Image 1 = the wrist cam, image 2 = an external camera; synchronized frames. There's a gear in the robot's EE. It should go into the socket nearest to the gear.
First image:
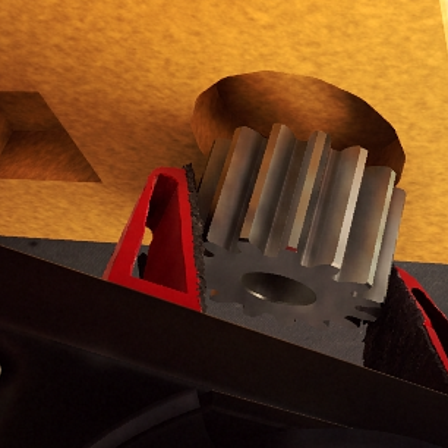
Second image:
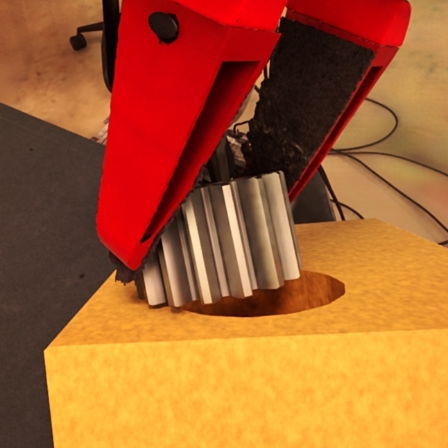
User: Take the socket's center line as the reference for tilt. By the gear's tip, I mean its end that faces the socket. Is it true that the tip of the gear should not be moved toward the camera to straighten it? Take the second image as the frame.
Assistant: Yes
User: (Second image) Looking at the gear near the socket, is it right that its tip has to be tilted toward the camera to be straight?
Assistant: No
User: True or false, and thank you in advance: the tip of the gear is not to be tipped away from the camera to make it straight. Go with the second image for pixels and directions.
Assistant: False
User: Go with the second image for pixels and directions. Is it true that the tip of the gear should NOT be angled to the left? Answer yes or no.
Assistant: no
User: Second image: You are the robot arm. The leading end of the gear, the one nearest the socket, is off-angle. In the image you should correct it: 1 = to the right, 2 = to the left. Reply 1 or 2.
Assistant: 2
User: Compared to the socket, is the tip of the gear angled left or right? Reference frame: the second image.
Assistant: Right.
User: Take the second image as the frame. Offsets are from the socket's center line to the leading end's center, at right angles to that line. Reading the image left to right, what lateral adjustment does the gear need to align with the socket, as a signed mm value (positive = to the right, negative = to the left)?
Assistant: +8 mm
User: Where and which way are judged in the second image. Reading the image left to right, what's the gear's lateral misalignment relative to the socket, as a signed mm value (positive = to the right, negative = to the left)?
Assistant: -8 mm
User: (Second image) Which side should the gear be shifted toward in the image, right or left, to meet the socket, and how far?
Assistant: Right, 8 mm
